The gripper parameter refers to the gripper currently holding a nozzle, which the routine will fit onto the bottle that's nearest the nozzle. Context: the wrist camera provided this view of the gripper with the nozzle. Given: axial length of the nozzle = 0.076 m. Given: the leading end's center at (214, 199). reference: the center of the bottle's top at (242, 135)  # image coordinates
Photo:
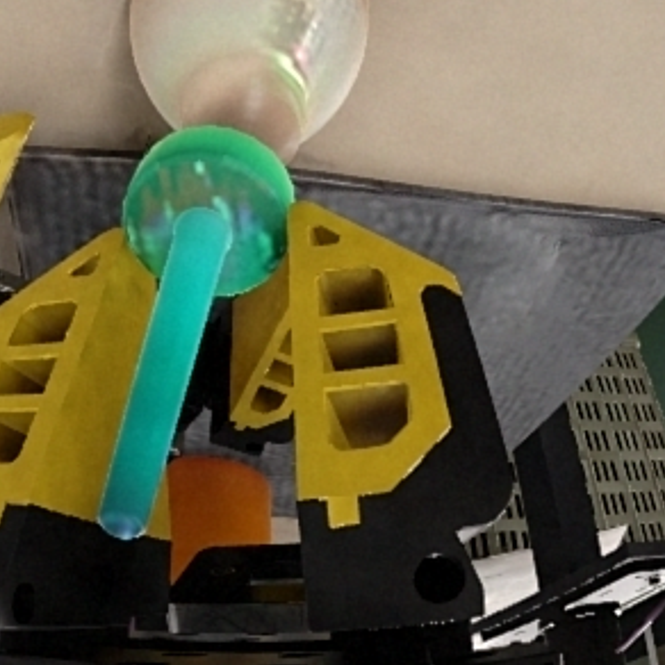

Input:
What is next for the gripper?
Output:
Tilt the nozzle's tail end 6° to the right and 12° away from the viewer, pivoting on its leading end. Move the nozzle 5 mm to the right and 7 mm toward the viewer. Then slide it straight on.
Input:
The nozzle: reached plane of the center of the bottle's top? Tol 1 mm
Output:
no
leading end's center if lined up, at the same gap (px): (239, 175)
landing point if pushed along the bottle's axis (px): (218, 159)
